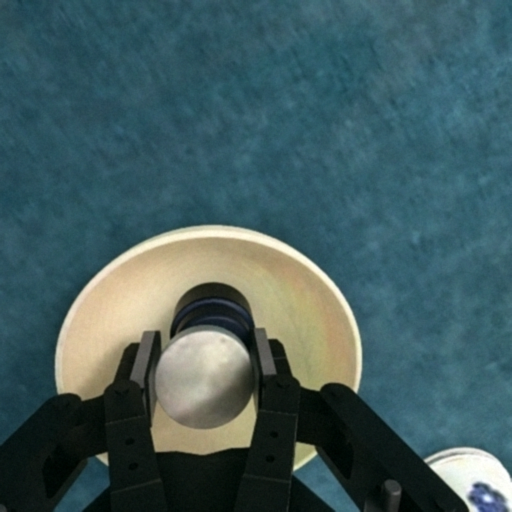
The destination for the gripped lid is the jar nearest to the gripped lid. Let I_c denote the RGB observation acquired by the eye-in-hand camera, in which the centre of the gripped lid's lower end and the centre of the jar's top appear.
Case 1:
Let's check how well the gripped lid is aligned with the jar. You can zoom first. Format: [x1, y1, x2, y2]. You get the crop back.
[110, 260, 300, 450]
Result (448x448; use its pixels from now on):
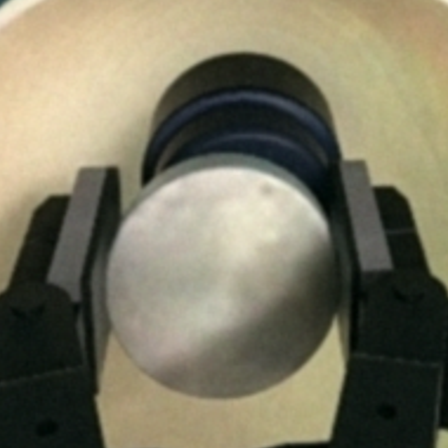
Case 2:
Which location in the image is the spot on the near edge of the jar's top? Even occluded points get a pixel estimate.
(244, 130)
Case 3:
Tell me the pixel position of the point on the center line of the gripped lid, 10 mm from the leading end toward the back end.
(223, 280)
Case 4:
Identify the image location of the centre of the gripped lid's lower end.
(224, 262)
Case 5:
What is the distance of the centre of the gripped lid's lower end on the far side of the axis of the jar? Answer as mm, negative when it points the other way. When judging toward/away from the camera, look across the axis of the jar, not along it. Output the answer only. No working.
5.5
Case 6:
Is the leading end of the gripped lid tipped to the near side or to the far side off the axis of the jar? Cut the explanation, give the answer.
Far side
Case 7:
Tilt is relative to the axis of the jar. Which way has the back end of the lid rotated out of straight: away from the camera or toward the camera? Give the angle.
Toward the camera, 16°
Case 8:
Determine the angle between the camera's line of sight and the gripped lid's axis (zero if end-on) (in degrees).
18°
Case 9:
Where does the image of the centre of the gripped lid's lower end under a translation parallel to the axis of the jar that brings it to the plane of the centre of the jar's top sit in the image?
(225, 239)
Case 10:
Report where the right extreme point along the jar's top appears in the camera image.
(335, 212)
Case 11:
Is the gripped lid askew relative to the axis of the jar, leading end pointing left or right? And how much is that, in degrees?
0°
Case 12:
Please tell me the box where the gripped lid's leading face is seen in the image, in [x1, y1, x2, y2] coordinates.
[112, 152, 334, 370]
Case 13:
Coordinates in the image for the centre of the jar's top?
(243, 213)
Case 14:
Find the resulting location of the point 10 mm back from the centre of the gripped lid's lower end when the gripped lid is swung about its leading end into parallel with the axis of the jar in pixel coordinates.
(223, 295)
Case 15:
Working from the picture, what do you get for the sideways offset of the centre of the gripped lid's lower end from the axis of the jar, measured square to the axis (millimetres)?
6.4 mm
